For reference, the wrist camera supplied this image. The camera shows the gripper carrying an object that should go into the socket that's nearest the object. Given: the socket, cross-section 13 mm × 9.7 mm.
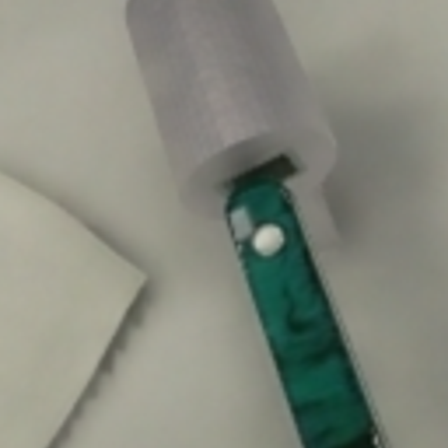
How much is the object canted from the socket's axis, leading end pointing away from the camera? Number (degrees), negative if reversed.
-5
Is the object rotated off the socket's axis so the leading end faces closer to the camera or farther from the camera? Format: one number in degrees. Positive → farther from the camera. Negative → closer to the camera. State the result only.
-5
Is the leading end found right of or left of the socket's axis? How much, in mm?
2 mm left
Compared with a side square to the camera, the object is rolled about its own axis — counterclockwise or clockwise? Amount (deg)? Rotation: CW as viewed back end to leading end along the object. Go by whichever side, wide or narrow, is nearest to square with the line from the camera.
11° counterclockwise
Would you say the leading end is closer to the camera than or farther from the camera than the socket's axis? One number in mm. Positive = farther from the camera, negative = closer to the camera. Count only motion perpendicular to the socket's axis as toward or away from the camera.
0
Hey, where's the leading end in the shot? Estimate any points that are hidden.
(254, 186)
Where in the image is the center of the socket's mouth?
(261, 177)
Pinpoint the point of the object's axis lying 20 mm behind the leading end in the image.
(290, 286)
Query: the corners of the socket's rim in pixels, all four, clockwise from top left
(219, 183), (284, 152), (300, 172), (239, 201)
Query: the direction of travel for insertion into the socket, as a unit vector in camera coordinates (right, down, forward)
[-0.36, -0.81, 0.47]
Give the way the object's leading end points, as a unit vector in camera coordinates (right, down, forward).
[-0.36, -0.85, 0.39]
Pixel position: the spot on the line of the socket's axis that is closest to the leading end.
(263, 182)
